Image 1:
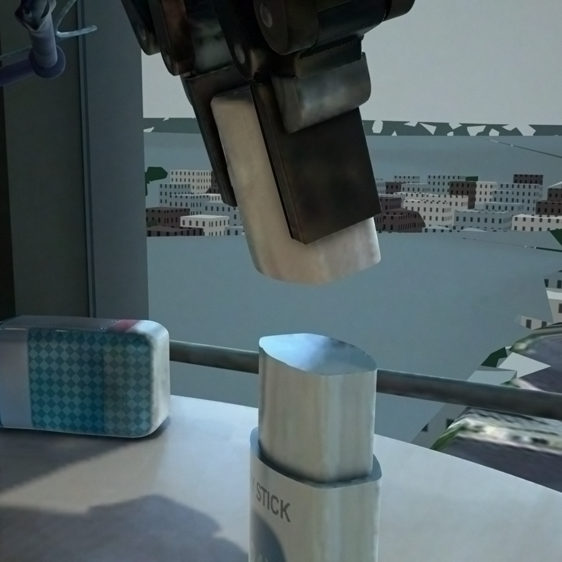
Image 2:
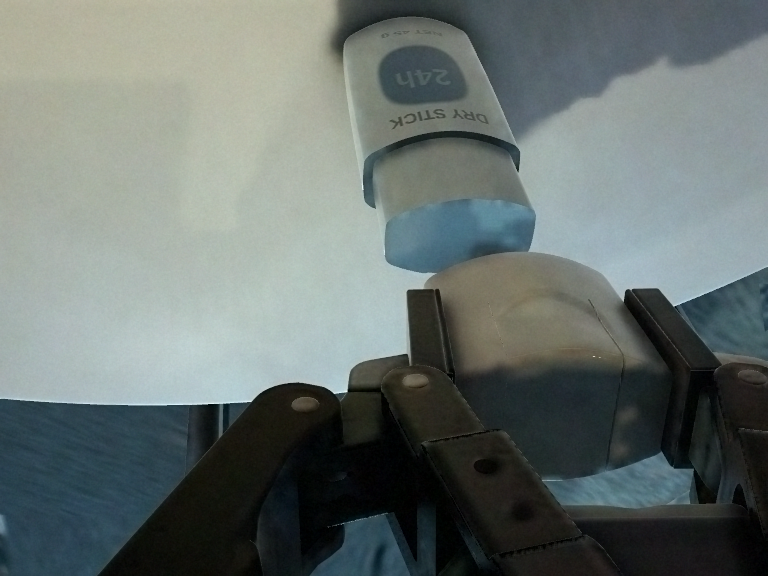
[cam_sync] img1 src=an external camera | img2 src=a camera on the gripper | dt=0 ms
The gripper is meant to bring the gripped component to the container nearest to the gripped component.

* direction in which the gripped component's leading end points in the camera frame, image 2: [-0.03, -0.44, 0.90]

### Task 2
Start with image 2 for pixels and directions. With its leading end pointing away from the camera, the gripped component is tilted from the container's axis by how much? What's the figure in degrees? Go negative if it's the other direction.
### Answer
19
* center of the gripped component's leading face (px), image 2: (514, 308)
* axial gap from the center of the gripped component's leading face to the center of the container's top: 0.0237 m
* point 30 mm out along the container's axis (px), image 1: (317, 235)
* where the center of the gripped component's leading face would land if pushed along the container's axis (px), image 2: (492, 245)
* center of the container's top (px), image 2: (460, 238)
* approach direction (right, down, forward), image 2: [-0.12, -0.69, 0.71]
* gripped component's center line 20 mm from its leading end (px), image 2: (530, 351)

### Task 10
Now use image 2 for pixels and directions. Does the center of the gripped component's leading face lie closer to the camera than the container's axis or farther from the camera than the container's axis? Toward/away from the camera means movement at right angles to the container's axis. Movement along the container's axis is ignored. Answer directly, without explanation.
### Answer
farther

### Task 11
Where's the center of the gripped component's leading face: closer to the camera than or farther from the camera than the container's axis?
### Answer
farther
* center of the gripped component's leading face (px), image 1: (313, 255)
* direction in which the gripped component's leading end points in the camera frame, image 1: [0.23, 0.91, 0.36]
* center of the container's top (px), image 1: (314, 350)
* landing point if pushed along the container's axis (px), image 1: (310, 342)
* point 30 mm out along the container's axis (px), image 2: (484, 321)

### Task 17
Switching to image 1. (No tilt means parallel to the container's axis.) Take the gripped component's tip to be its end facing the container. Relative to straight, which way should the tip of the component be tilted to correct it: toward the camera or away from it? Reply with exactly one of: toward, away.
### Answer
toward

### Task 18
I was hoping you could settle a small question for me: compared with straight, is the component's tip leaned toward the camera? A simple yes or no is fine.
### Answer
No

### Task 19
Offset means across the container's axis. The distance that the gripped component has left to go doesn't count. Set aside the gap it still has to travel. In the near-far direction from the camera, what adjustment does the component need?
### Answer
Move it nearer the camera.
